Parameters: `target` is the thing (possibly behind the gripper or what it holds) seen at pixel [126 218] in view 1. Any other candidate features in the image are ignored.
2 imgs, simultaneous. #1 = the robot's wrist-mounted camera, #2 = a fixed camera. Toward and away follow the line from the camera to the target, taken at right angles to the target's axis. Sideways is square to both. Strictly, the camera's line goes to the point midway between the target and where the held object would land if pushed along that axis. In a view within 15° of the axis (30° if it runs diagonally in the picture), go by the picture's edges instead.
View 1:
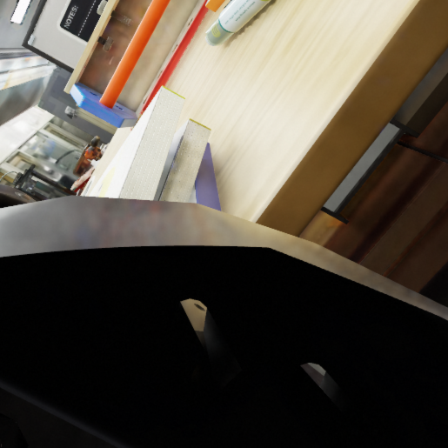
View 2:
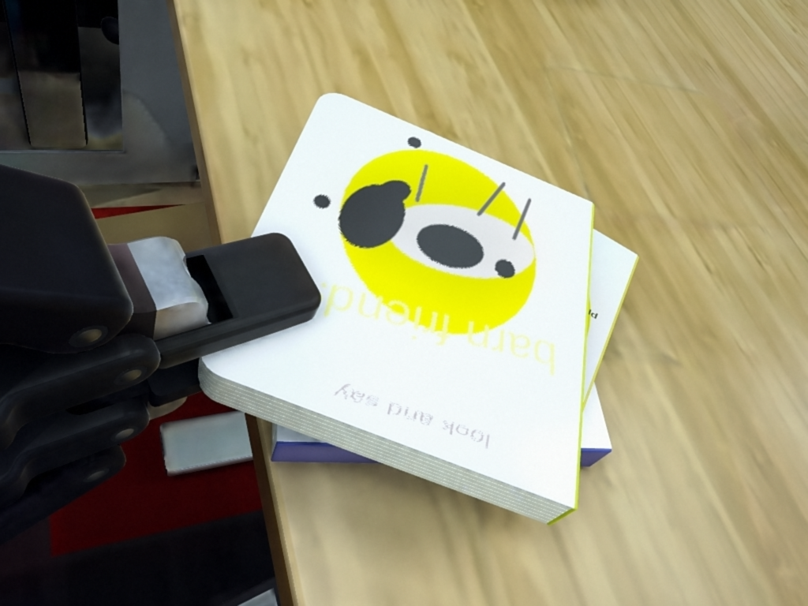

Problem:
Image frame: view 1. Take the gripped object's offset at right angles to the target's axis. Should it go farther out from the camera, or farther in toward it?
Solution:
Farther out from the camera, 27.0 mm.
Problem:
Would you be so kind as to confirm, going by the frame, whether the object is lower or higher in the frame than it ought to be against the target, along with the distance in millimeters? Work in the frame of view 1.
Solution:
Lower, 1.2 mm
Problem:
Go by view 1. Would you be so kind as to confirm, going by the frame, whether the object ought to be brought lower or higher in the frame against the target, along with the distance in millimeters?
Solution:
Higher, 1.2 mm
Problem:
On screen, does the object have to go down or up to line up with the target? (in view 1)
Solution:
Up
